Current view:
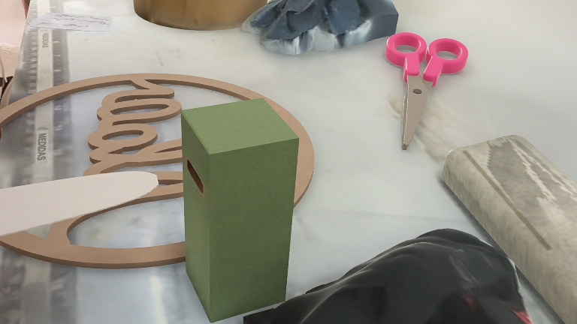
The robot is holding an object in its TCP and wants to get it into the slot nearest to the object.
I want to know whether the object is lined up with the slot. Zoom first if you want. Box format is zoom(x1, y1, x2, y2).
zoom(10, 60, 270, 320)
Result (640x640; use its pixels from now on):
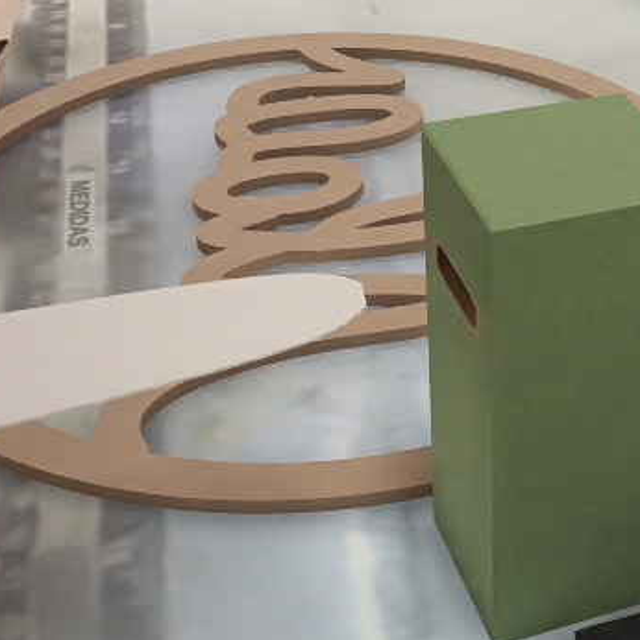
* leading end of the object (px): [364, 294]
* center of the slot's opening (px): [456, 285]
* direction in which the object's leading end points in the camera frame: [0.95, -0.20, 0.25]
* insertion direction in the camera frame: [0.90, -0.18, 0.39]
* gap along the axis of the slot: 15.1 mm
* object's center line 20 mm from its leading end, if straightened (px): [209, 325]
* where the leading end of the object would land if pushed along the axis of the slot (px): [473, 273]

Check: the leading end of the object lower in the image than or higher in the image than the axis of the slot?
higher

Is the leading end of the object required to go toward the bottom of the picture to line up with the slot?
yes

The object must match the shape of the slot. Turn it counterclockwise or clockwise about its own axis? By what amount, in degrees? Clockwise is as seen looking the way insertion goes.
13° counterclockwise

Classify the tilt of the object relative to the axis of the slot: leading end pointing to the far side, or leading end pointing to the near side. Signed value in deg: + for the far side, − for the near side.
-9

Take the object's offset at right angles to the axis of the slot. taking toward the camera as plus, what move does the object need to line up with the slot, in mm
-10.7 mm

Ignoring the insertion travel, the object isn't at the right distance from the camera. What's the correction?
Move it farther from the camera.

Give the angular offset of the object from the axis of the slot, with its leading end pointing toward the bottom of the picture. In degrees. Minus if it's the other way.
-1

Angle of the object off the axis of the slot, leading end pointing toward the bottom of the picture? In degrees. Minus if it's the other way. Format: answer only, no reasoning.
-1
